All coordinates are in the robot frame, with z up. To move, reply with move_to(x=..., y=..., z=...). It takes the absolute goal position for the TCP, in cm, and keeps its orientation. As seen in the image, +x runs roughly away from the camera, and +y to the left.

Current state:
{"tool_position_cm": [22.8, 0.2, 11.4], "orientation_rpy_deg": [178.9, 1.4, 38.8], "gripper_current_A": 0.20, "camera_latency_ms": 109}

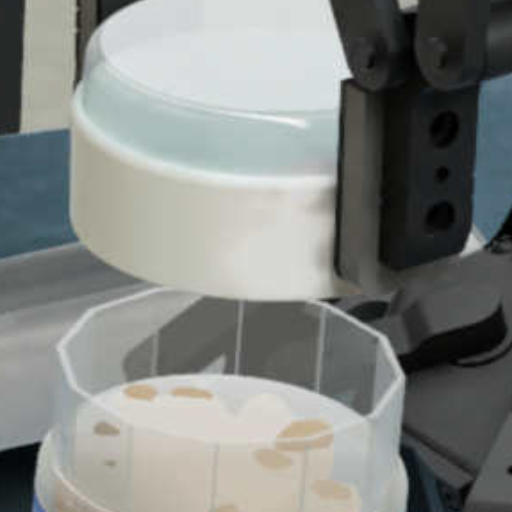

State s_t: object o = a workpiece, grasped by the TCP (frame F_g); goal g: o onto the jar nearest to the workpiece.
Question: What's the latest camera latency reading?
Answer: 109 ms
